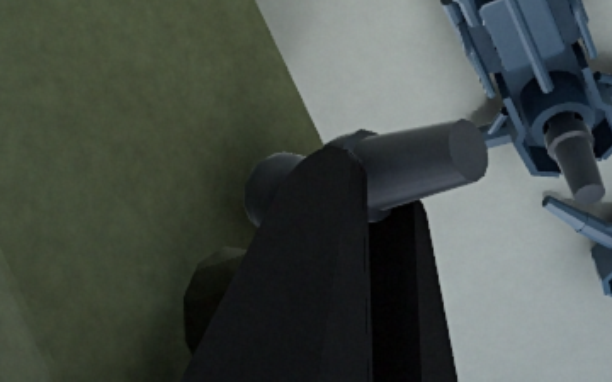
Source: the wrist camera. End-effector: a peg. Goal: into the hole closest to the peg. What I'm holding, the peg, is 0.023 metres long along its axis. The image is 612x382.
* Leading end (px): x=256, y=203
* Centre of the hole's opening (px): x=244, y=323
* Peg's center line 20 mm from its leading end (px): x=437, y=158
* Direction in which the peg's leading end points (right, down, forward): [-0.71, 0.25, 0.66]
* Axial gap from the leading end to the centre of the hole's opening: 0.3 cm
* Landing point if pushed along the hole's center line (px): x=234, y=211
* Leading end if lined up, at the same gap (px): x=267, y=317
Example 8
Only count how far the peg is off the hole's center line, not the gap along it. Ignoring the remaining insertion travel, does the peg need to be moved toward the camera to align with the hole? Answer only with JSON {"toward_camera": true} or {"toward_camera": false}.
{"toward_camera": true}
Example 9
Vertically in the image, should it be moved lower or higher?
Lower
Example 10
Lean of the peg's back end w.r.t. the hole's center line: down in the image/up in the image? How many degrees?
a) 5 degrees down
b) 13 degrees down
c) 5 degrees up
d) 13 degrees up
a
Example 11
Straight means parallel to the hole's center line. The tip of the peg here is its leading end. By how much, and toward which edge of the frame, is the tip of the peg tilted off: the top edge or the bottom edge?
5° toward the top edge
